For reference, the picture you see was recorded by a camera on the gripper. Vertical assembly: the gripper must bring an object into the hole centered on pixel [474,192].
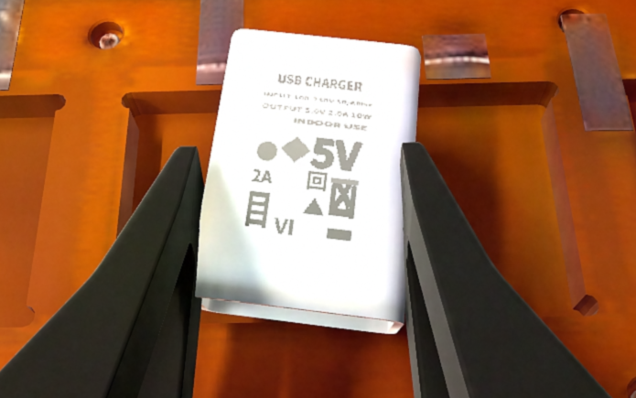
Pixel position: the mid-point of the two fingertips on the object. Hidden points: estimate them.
x=300, y=169

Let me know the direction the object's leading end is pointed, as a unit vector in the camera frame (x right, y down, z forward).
[0.03, 0.38, 0.93]

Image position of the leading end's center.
x=312, y=195

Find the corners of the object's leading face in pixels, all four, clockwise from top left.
x=243, y=71, x=410, y=88, x=390, y=334, x=205, y=311

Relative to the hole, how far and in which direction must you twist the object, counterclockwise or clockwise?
Twist it 8° counterclockwise.

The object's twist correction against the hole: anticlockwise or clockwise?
The twist correction is anticlockwise.

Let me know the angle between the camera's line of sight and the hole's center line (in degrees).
23

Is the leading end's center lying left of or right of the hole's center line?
left

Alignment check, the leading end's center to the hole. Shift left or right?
right

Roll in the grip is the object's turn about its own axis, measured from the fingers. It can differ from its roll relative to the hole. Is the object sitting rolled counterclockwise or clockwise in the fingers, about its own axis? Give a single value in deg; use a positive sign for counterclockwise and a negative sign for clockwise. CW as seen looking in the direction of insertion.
-7

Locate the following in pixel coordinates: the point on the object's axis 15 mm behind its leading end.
x=311, y=175

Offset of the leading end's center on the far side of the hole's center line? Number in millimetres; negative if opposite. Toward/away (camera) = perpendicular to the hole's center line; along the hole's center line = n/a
-7.8

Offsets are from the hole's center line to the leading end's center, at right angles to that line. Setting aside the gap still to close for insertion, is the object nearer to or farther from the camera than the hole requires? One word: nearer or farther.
nearer

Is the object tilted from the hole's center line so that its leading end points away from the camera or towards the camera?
away

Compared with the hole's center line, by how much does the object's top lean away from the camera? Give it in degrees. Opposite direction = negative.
-8

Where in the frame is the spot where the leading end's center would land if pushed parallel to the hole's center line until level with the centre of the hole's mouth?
x=313, y=203
